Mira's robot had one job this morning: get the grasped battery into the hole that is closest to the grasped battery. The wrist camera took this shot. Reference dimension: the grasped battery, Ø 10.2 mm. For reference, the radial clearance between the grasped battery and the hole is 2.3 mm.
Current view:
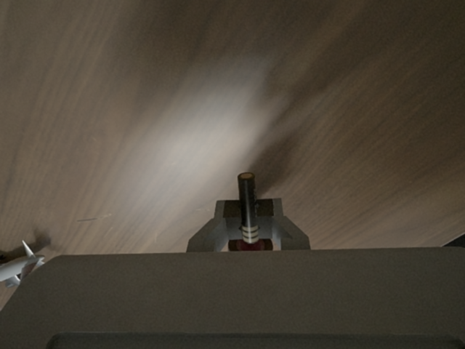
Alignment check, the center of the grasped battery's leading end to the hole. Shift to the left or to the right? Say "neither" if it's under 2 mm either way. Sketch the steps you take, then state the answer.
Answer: Leading end at (251,240), hole at (250,244)
Gap along the axis ≈ 7.9 mm
Pushed straight in, it lands at (250,248)
Its miss has a component of 0.5 px to the right
Scale that way ≈ 1.56 px/mm
Offset = 0.5 / 1.56 = 0.3 mm
=> neither
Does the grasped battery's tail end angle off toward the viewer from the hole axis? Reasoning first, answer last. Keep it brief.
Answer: If it were straight, the grasped battery would be seen about 43° from end-on
It's seen about 53° from end-on
Its tail end leans 53 - 43 = 10° away from the viewer, so its leading end points toward the viewer
=> No
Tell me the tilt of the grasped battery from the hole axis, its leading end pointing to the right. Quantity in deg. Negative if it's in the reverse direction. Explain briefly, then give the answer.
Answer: Leading end at (251,240)
30 mm back along its center line: (248,198)
If it were straight, that would be at (253,203)
The difference has a component of 6.2 px to the left
At about 1.74 px/mm, that's 6.2 / 1.74 = 3.6 mm
Its tail end leans asin(3.6 / 30) = 7° that way, so its leading end points to the right
=> 7
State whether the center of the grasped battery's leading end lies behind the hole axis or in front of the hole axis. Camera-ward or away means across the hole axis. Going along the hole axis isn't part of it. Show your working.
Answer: Leading end at (251,240), hole at (250,244)
Gap along the axis ≈ 7.9 mm
Pushed straight in, it lands at (250,248)
Its miss has a component of 4.2 px toward the viewer
Scale that way ≈ 1.18 px/mm
Offset = 4.2 / 1.18 = 3.6 mm
=> In front
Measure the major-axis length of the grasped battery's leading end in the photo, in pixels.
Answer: 16
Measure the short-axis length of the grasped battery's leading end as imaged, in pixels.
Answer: 10
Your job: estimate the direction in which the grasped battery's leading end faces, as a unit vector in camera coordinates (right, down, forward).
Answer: [0.09, 0.90, 0.42]
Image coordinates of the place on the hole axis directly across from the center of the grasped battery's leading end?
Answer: (251,235)
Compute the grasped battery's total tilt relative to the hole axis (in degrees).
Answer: 12
